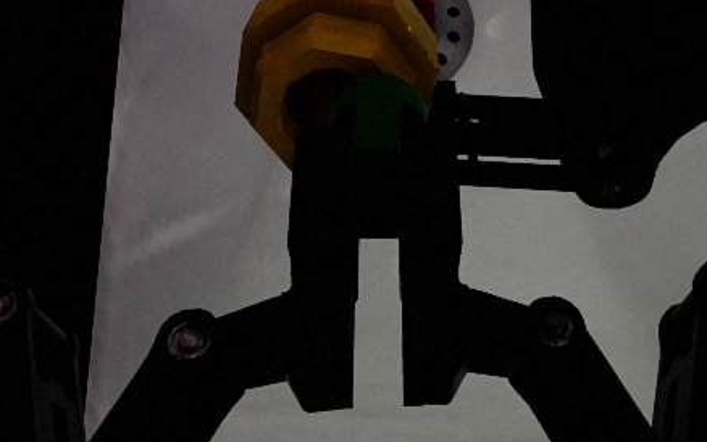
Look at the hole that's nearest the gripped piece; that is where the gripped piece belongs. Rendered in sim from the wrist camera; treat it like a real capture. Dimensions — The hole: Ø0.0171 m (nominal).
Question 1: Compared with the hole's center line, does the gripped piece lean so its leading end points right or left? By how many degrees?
1° left

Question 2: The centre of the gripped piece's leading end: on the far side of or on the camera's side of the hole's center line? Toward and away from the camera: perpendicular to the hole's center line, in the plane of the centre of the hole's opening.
camera's side

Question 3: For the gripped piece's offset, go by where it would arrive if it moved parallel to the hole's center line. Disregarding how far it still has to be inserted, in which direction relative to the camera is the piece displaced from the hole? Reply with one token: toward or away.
toward

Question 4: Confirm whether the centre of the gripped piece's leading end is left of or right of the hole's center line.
right

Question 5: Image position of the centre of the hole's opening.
(330, 117)

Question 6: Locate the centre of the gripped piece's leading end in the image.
(379, 110)

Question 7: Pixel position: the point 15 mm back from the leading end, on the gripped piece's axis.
(378, 153)

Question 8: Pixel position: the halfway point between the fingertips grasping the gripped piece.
(377, 154)

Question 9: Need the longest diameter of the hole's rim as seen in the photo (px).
105

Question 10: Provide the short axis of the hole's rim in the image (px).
90

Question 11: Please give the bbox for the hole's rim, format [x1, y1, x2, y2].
[278, 70, 382, 161]

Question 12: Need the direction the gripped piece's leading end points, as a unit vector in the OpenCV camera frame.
[-0.08, -0.46, 0.88]

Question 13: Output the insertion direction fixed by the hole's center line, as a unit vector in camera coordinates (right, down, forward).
[-0.06, -0.47, 0.88]

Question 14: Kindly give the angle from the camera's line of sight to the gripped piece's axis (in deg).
26

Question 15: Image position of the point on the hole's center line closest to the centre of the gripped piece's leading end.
(330, 118)

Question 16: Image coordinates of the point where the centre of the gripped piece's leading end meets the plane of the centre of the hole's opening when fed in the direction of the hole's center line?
(379, 109)
